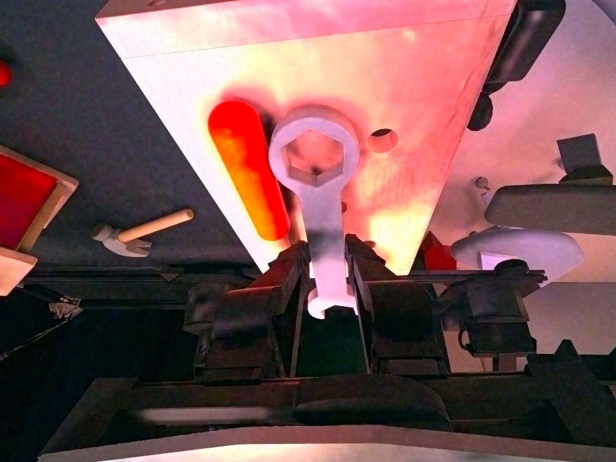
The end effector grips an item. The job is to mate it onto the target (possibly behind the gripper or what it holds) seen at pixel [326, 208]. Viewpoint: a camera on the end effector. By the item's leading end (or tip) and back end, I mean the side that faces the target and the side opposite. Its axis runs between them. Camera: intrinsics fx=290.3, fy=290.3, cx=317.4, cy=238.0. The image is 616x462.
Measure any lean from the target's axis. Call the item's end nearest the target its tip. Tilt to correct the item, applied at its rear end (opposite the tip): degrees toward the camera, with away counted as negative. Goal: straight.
-10.4°
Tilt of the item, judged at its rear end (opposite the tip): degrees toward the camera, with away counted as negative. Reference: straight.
10.4°
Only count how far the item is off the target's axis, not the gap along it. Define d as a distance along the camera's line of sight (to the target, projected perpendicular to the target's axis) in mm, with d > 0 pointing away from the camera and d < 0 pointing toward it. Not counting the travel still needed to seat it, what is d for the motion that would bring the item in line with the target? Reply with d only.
-11.4
